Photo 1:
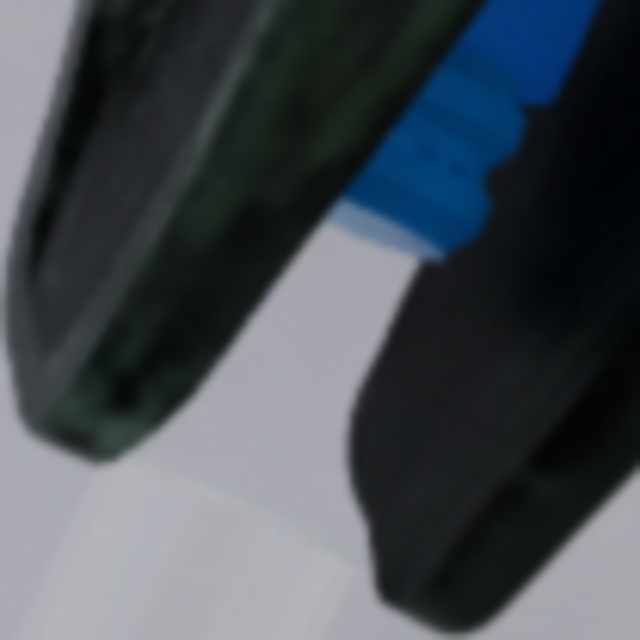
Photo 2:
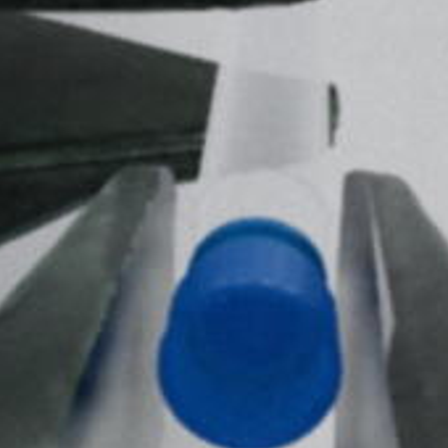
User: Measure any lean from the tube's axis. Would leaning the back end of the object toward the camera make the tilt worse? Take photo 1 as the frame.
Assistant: No

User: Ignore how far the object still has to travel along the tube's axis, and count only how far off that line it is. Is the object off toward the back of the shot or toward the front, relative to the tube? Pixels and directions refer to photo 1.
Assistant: Toward the back

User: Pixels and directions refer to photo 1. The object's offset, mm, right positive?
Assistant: -0.8 mm

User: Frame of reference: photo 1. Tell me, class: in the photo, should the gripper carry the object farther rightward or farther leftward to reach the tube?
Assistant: It should carry it farther rightward.

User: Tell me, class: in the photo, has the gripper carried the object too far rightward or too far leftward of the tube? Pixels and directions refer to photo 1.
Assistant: It has carried it too far leftward.
